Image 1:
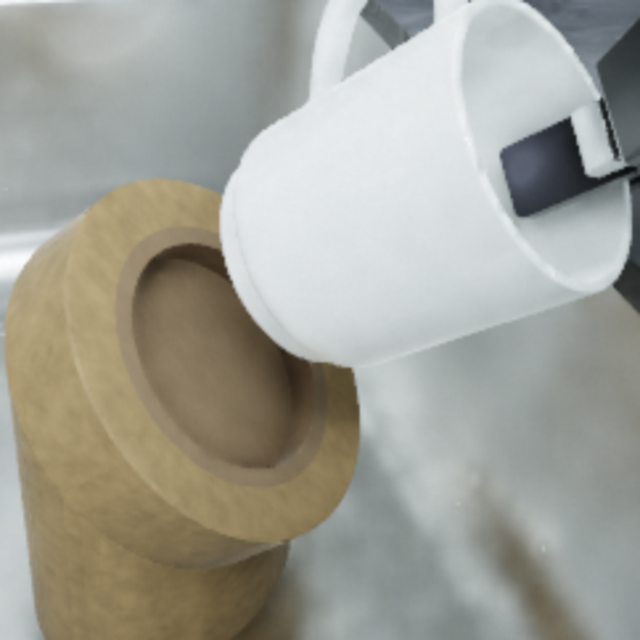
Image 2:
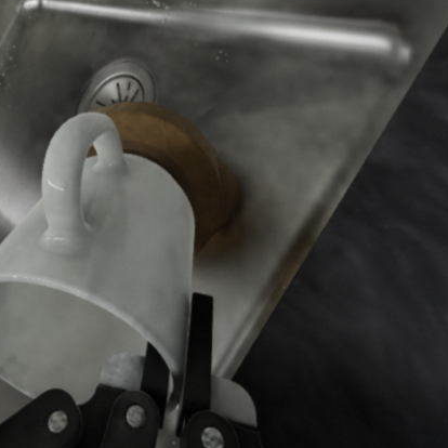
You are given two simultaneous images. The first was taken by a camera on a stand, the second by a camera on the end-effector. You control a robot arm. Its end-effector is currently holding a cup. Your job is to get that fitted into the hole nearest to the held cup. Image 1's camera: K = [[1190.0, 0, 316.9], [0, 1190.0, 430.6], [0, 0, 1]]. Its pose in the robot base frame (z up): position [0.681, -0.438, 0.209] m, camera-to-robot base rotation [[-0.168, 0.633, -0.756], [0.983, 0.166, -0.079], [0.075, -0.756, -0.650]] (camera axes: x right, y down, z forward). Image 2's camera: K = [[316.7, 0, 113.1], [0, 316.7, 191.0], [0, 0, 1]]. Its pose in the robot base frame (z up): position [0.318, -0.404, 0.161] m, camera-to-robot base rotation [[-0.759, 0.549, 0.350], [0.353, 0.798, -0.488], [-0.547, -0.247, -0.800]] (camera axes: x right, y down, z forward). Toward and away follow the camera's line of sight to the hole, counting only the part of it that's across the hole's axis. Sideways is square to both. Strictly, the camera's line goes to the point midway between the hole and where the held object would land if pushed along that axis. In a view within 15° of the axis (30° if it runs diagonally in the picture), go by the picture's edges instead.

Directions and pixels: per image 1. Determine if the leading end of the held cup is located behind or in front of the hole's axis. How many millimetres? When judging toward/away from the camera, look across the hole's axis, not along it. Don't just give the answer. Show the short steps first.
Image 1: leading end at (298, 259), hole at (229, 354)
Image 2: leading end at (126, 205), hole at (126, 202)
Let g be the gap along the axis, d the offset away from image 1's camera, and s the offset downward in image 1
s ≈ -14.1 mm
In image 1 it looks 32.3 mm out along the axis: 0.76 g + 0.64 d + 0.02 s = 32.3
In image 2 it looks 1.3 mm out along the axis: 0.52 g - 0.53 d + 0.67 s = 1.3
Solving: g = 32.8 mm, d = 11.9 mm
Answer: behind, 11.9 mm
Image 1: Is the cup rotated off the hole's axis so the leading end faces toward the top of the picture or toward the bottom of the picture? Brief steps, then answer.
Leading end at (298, 259)
50 mm back along its center line: (427, 199)
If it were straight, that would be at (425, 181)
The difference has a component of 16.6 px toward the bottom of the picture
At about 3.67 px/mm, that's 16.6 / 3.67 = 4.5 mm
Its tail end leans asin(4.5 / 50) = 5° that way, so its leading end points toward the top of the picture
Answer: up
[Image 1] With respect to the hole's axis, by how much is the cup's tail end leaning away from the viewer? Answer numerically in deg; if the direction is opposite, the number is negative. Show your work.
Leading end at (298, 259)
50 mm back along its center line: (427, 199)
If it were straight, that would be at (425, 181)
The difference has a component of 5.5 px toward the viewer
At about 1.74 px/mm, that's 5.5 / 1.74 = 3.2 mm
Its tail end leans asin(3.2 / 50) = 4° that way, so its leading end points away from the viewer
Answer: -4
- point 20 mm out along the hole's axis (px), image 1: (273, 328)
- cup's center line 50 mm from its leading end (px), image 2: (98, 271)
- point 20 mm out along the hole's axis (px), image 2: (119, 218)
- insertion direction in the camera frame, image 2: [0.25, -0.45, 0.86]
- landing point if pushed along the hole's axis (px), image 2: (137, 180)
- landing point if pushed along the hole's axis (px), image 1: (226, 303)
